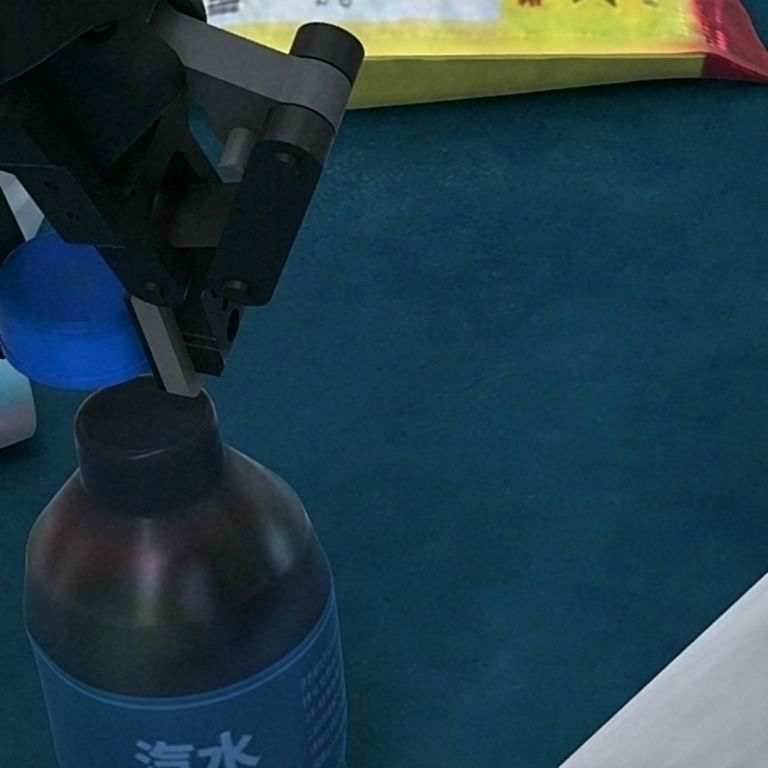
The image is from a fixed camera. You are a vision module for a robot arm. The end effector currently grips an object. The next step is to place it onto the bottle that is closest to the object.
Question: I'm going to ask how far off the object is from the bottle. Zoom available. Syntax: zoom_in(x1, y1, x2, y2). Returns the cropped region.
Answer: zoom_in(0, 210, 340, 550)
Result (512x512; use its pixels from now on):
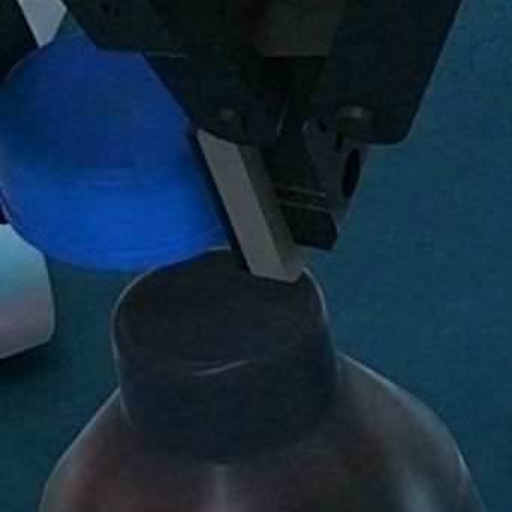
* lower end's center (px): (133, 187)
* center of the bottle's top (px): (214, 304)
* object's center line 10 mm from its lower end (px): (127, 125)
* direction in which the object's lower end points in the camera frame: [0.02, 0.78, 0.63]
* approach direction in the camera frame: [0.09, 0.79, 0.61]
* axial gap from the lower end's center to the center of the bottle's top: 15.3 mm
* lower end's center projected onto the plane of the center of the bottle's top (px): (151, 281)
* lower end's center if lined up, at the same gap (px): (197, 210)

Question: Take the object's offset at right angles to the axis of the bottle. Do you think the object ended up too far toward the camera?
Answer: No

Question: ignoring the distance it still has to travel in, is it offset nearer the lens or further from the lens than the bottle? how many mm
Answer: further from the lens, 7.4 mm

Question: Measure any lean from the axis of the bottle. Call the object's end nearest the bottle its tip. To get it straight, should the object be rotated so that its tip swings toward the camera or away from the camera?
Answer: Toward the camera

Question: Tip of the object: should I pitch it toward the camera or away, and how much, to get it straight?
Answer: Toward, 2°

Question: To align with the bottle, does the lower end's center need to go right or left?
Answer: right

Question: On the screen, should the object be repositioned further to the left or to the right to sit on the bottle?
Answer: It should be repositioned further to the right.
